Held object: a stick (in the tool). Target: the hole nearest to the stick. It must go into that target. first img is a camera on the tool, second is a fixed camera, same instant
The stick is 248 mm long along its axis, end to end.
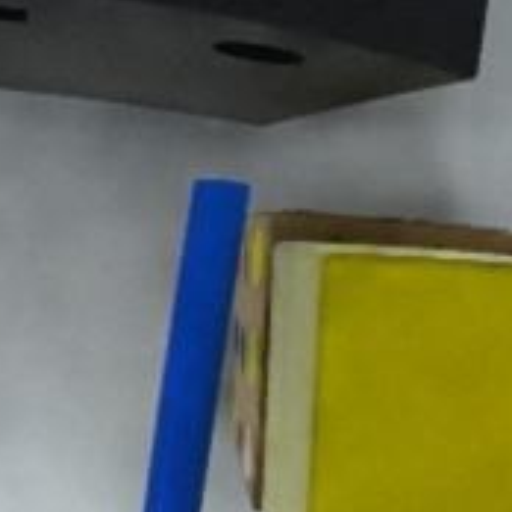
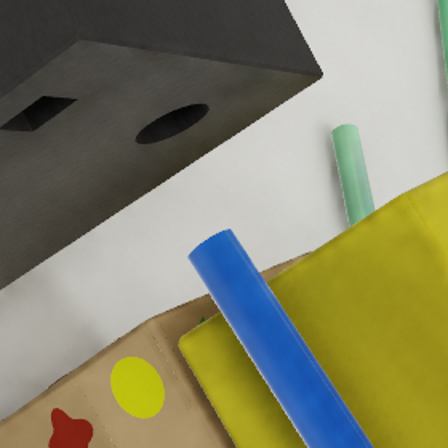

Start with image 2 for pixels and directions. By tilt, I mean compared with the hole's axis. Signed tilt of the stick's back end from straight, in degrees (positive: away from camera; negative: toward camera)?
-5°
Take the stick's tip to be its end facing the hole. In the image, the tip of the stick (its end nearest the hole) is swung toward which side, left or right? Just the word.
left
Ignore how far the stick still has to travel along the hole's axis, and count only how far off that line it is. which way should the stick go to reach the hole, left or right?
right
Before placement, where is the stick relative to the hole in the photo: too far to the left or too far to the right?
It's too far to the left.
